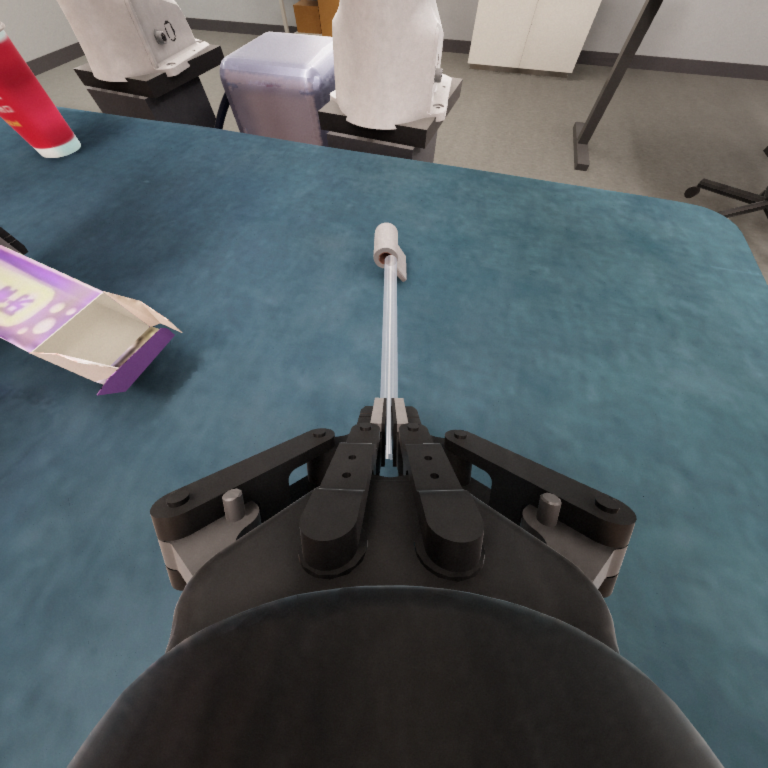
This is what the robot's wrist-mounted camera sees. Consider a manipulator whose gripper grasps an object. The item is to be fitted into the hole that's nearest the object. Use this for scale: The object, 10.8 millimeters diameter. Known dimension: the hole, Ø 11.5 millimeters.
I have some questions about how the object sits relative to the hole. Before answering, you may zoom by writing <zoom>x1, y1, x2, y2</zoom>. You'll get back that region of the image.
<zoom>330, 230, 430, 330</zoom>
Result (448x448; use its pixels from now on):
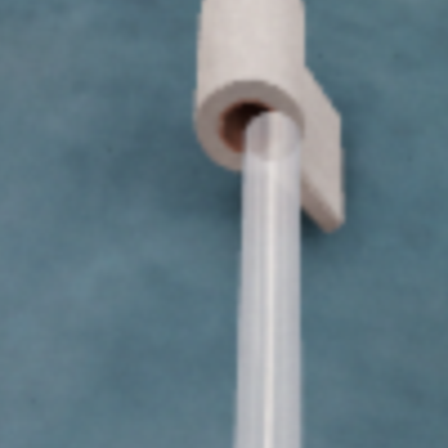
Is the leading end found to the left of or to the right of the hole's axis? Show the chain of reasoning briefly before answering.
Leading end at (272, 137), hole at (249, 127)
Gap along the axis ≈ 2.3 mm
Pushed straight in, it lands at (272, 129)
Its miss has a component of 22.5 px to the right
Scale that way ≈ 4.94 px/mm
Offset = 22.5 / 4.94 = 4.6 mm
Answer: Right
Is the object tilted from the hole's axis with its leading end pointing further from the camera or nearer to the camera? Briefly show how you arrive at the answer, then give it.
Leading end at (272, 137)
50 mm back along its center line: (270, 302)
If it were straight, that would be at (269, 323)
The difference has a component of 20.0 px nearer to the camera
At about 4.05 px/mm, that's 20.0 / 4.05 = 4.9 mm
Its rear end leans asin(4.9 / 50) = 6° that way, so its leading end points further from the camera
Answer: Further
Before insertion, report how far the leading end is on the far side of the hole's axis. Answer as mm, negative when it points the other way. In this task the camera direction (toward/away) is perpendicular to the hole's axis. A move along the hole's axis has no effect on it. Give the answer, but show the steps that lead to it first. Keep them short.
Leading end at (272, 137), hole at (249, 127)
Gap along the axis ≈ 2.3 mm
Pushed straight in, it lands at (272, 129)
Its miss has a component of 1.2 px further from the camera
Scale that way ≈ 4.28 px/mm
Offset = 1.2 / 4.28 = 0.3 mm
Answer: 0.3
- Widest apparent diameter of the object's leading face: 54 px
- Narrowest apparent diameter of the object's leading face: 49 px
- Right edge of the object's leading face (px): (299, 137)
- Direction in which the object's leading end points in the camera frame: [0.02, -0.84, 0.55]
